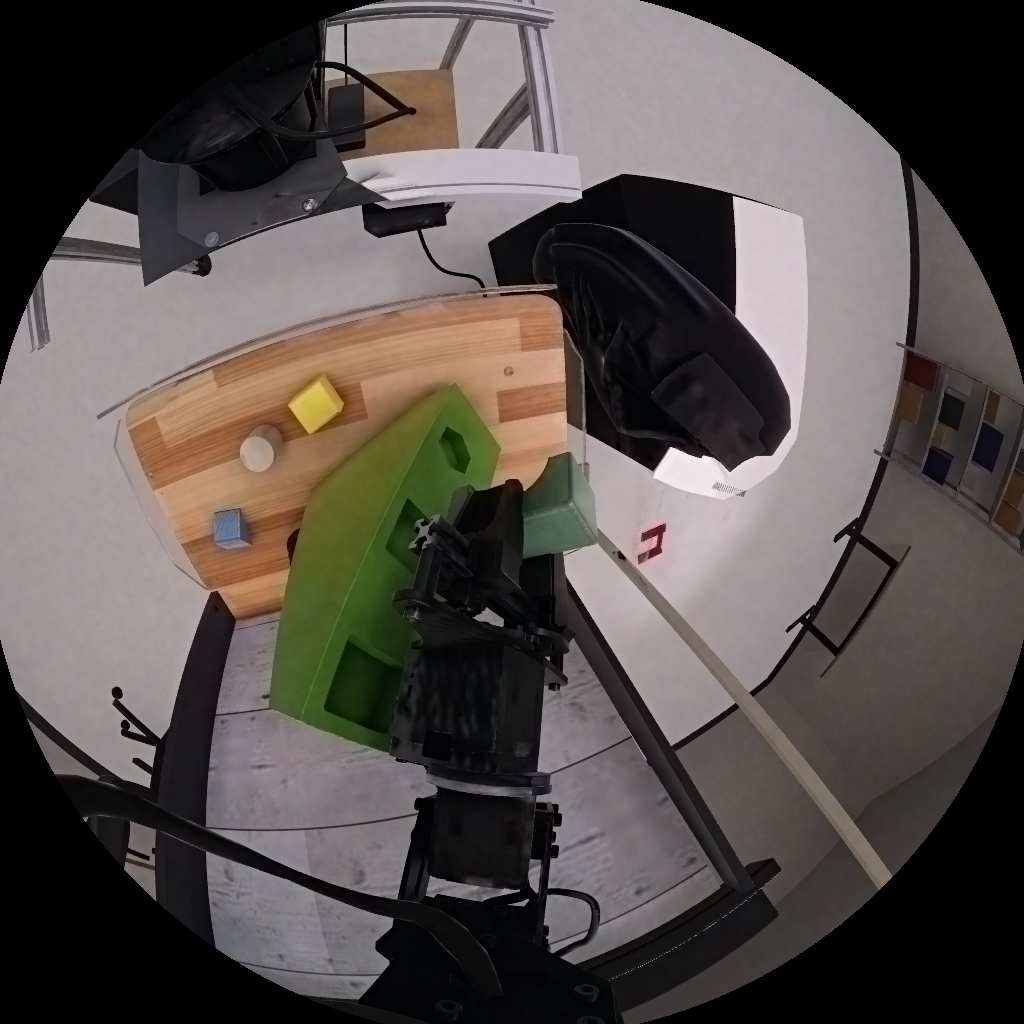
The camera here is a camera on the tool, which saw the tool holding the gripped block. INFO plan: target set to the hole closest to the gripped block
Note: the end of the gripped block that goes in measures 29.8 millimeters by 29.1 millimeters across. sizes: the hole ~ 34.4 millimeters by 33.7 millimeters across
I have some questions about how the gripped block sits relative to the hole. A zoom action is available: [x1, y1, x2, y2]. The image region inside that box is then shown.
[300, 360, 590, 650]
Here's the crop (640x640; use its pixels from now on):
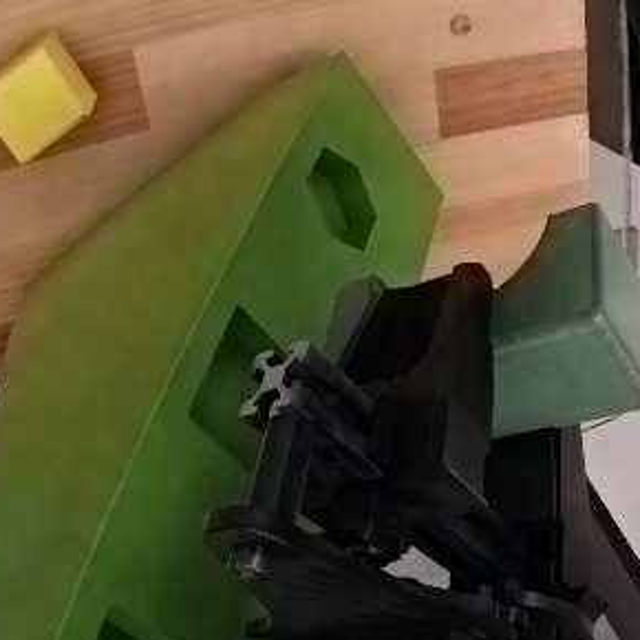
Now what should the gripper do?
Twist the gripped block 5° clockwise, as seen from its tail end. Move the gripped block 5 mm toward the camera. Then slide it straight in.
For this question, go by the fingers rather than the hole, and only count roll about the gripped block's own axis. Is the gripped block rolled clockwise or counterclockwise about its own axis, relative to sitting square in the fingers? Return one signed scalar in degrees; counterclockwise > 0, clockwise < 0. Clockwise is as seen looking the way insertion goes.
0
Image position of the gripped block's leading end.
(361, 375)
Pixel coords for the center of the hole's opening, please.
(260, 403)
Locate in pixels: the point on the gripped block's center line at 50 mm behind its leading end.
(573, 317)
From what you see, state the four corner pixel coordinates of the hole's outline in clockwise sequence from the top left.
(237, 302), (322, 392), (286, 503), (186, 416)
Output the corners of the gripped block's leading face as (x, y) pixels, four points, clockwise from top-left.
(334, 285), (407, 361), (390, 465), (306, 393)
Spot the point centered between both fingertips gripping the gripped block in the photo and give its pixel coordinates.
(486, 337)
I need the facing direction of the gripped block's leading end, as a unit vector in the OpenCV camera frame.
[-0.87, 0.25, 0.43]
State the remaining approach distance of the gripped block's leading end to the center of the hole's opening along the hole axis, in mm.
26 mm
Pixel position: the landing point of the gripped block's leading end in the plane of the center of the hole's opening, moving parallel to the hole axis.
(274, 399)
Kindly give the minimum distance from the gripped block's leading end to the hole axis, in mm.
5 mm
